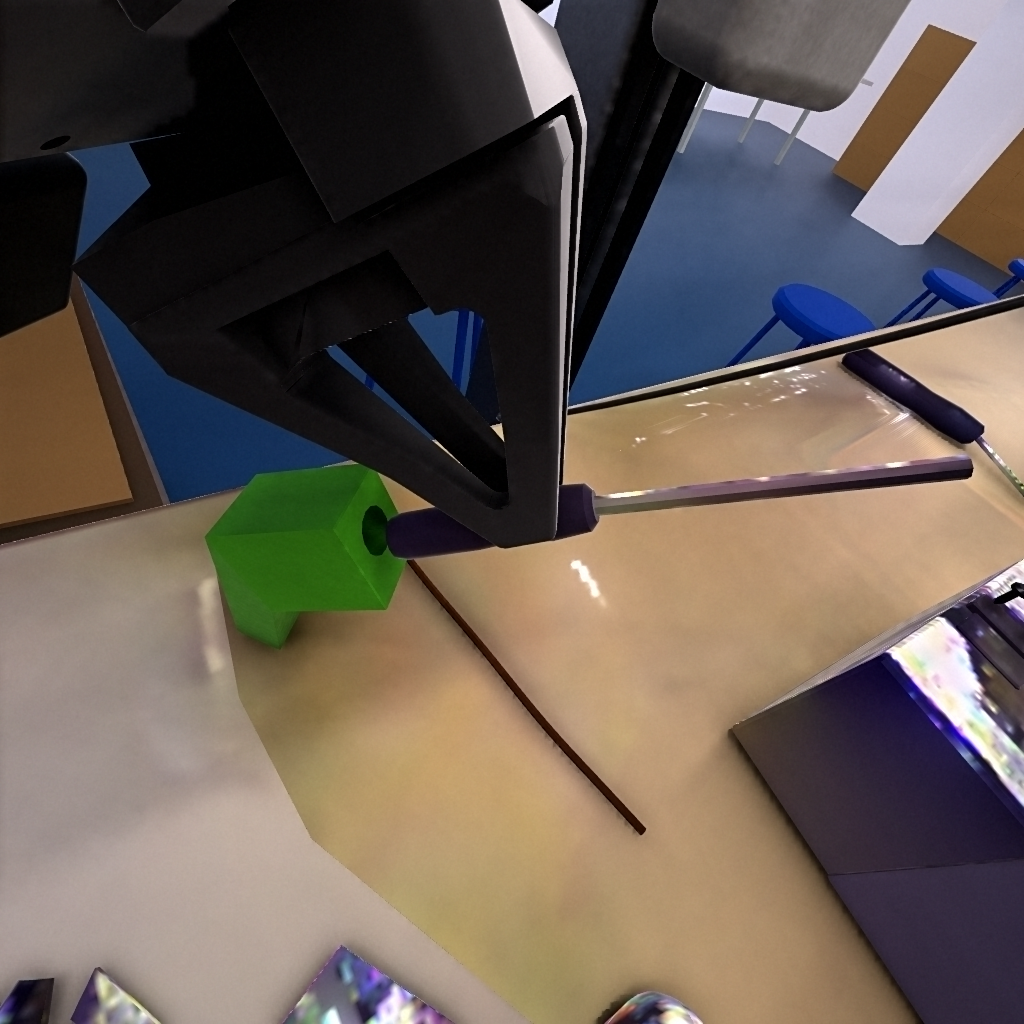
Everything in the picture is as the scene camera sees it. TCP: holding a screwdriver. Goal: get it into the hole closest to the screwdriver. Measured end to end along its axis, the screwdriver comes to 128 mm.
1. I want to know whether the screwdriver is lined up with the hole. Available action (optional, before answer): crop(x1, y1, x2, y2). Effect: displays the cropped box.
crop(320, 450, 520, 650)
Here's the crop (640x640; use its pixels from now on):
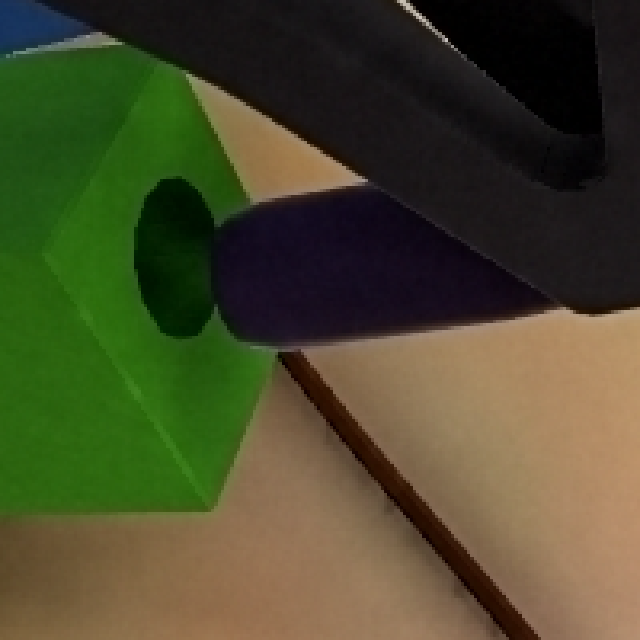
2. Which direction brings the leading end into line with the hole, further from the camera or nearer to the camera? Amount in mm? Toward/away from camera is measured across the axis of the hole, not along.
further, 2.1 mm
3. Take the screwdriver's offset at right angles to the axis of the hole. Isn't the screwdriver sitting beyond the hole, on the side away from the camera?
No
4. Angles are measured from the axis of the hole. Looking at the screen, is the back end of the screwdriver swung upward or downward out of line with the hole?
upward
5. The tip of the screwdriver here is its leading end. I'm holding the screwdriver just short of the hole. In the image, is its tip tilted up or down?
Down
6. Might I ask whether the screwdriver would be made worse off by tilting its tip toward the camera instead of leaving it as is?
No
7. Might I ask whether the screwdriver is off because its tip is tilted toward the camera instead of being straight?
No
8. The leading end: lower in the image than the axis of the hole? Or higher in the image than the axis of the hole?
lower
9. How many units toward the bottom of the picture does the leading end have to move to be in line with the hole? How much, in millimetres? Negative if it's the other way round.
-2.2
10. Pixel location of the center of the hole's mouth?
(179, 258)
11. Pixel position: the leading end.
(237, 280)
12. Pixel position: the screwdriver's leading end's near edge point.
(197, 284)
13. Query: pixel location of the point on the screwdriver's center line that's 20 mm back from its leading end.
(448, 251)
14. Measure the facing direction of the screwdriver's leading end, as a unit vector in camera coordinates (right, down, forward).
[-0.94, 0.14, 0.32]
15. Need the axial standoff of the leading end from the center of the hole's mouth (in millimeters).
6.7 mm
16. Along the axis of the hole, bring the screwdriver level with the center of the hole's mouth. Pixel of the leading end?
(168, 284)
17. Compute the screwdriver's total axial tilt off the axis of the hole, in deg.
5°
